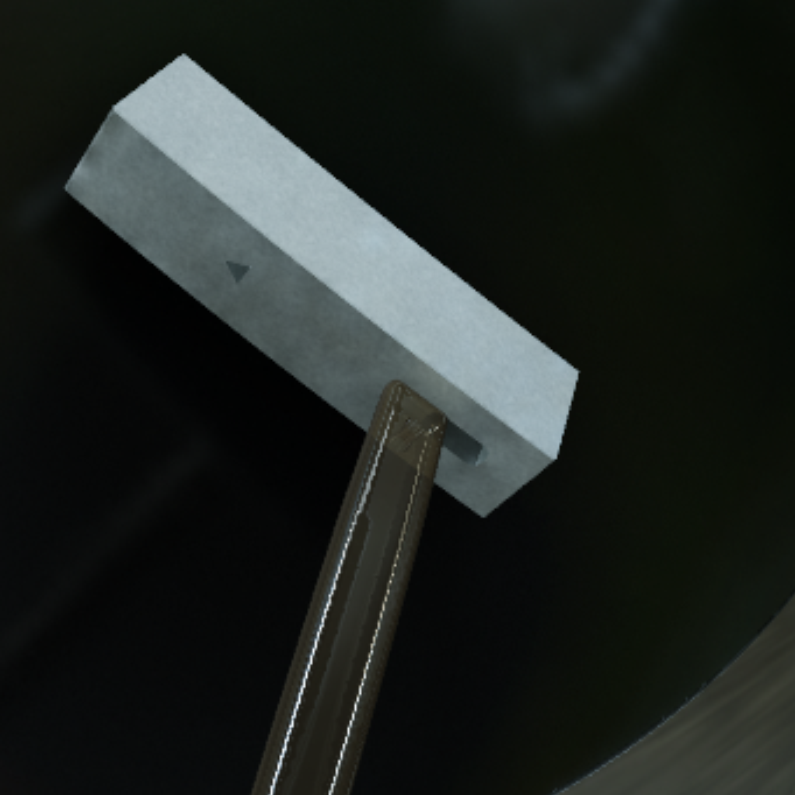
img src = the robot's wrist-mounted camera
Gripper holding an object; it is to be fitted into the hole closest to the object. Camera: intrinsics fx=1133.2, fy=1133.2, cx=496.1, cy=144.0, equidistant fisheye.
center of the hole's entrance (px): x=454, y=439
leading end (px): x=416, y=401
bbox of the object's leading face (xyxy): [384, 375, 448, 427]
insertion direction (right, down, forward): [0.21, -0.40, 0.89]
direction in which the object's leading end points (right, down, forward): [0.09, -0.34, 0.94]
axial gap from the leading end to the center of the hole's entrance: 2 mm
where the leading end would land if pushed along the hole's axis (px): x=418, y=396
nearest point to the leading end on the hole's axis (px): x=452, y=444
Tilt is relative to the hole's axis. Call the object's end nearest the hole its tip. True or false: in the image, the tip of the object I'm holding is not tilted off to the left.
False
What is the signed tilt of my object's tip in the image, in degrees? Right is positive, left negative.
-5°
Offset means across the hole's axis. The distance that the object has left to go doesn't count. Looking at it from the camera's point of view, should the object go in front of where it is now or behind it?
behind
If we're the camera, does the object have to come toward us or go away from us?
away from us
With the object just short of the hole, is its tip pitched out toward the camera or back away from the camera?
Back away from the camera
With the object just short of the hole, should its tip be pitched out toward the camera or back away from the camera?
Out toward the camera
